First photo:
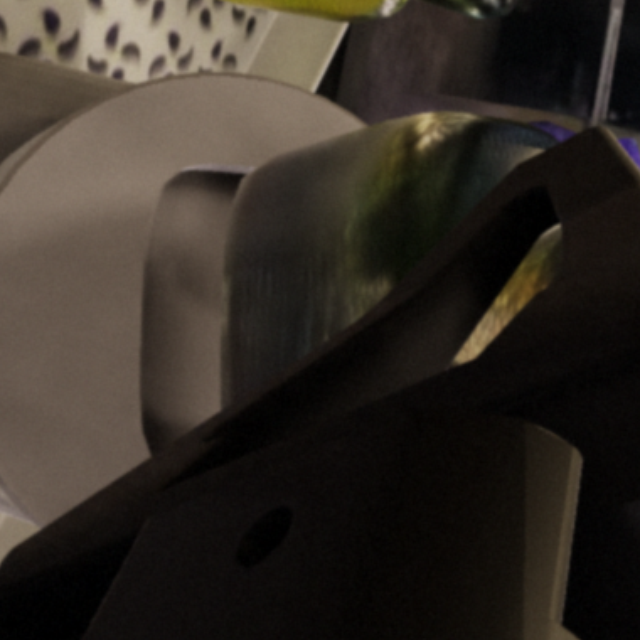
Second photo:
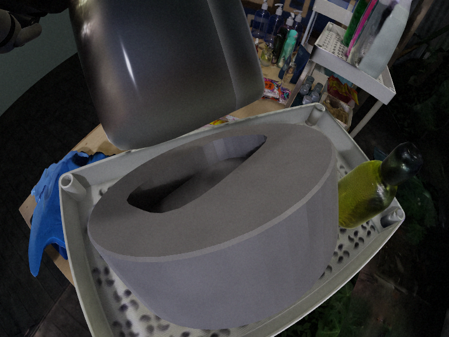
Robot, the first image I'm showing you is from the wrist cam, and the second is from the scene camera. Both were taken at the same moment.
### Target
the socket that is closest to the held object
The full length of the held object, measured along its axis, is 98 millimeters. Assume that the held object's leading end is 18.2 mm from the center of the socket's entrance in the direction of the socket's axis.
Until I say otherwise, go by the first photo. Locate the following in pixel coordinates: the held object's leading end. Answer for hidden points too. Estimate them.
(311, 321)
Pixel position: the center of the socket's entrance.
(244, 322)
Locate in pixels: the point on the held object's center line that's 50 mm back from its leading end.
(449, 324)
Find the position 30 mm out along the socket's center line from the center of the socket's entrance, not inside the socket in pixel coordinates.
(306, 324)
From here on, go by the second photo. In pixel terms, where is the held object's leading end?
(197, 119)
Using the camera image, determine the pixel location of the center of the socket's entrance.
(201, 163)
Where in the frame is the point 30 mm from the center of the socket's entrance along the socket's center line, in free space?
(176, 92)
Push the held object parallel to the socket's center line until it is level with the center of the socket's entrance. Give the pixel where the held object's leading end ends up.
(212, 163)
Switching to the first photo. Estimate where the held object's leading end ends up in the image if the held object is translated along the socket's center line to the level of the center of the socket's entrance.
(274, 320)
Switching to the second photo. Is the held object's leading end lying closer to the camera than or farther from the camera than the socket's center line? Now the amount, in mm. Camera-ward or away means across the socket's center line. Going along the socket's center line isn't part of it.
Closer, 5 mm
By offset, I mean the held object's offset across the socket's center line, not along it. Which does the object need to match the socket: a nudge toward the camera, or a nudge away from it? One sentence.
It needs a nudge away from the camera.
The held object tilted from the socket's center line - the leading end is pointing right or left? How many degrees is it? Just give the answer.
Left, 1°
